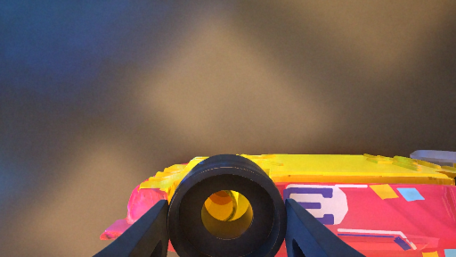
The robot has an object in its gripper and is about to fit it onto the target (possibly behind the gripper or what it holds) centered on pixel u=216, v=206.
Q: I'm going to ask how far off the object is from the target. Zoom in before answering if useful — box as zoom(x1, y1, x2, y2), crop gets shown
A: zoom(130, 107, 280, 257)
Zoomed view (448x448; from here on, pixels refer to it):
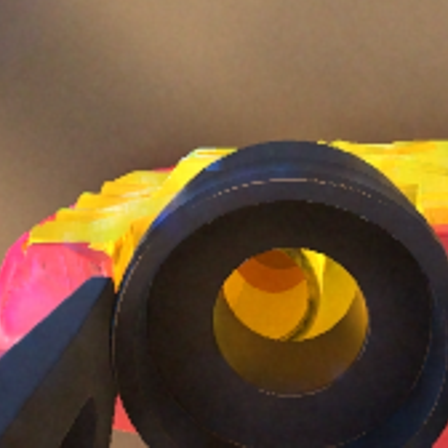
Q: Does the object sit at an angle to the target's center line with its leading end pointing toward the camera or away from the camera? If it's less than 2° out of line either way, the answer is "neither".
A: Toward
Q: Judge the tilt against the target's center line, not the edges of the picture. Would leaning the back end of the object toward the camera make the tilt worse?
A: No
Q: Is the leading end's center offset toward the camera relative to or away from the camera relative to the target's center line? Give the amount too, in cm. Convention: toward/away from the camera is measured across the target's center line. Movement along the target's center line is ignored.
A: 0.59 cm toward
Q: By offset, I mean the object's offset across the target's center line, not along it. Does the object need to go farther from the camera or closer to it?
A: Farther from the camera, by 5.9 mm.
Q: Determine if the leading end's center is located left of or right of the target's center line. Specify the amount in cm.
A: 0.39 cm right
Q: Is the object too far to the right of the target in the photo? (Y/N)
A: Y
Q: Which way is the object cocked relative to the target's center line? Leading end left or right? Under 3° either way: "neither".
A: Left
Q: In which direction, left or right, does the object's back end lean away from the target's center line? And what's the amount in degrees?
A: 5° right
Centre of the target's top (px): (259, 296)
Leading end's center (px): (290, 276)
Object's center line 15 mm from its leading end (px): (290, 321)
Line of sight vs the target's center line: 19°
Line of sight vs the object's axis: 24°
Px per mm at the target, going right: 6.1
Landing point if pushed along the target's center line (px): (291, 268)
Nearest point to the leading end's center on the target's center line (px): (256, 304)
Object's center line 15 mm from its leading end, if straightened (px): (283, 308)
